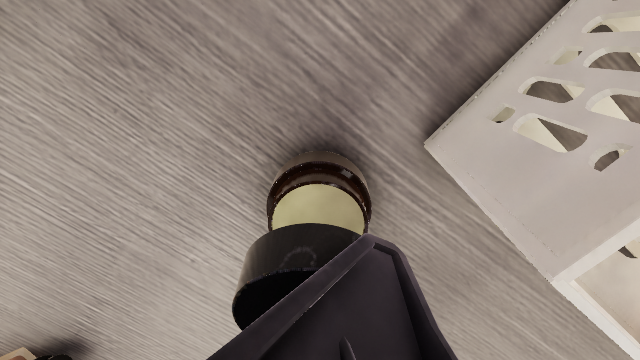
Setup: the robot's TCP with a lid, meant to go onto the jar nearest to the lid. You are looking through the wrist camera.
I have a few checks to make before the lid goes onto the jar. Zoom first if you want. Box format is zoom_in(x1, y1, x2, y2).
zoom_in(160, 100, 420, 360)
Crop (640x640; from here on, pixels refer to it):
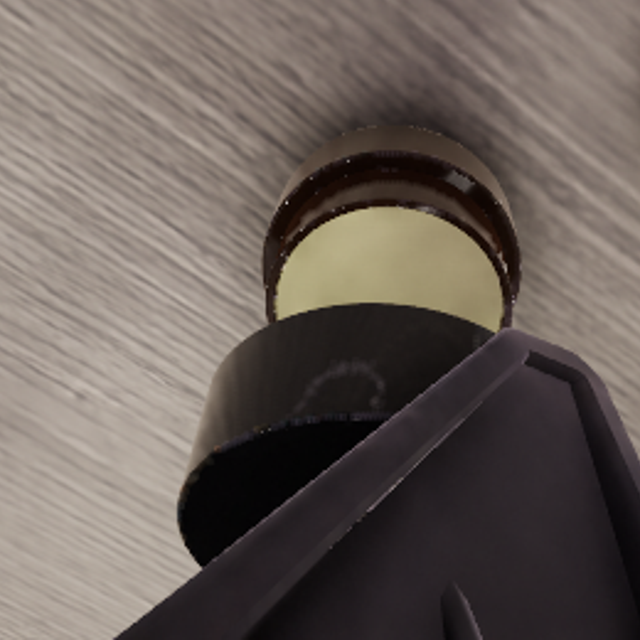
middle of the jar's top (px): (388, 313)
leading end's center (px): (381, 426)
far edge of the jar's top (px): (382, 415)
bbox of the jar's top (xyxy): [265, 199, 513, 414]
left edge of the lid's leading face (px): (207, 414)
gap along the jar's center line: 28.1 mm
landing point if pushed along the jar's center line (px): (388, 313)

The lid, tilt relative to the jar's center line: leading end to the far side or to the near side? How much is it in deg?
near side, 15 degrees

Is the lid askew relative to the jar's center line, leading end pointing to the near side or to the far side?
near side

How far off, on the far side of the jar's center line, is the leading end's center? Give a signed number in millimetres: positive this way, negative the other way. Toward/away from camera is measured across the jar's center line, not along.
0.1
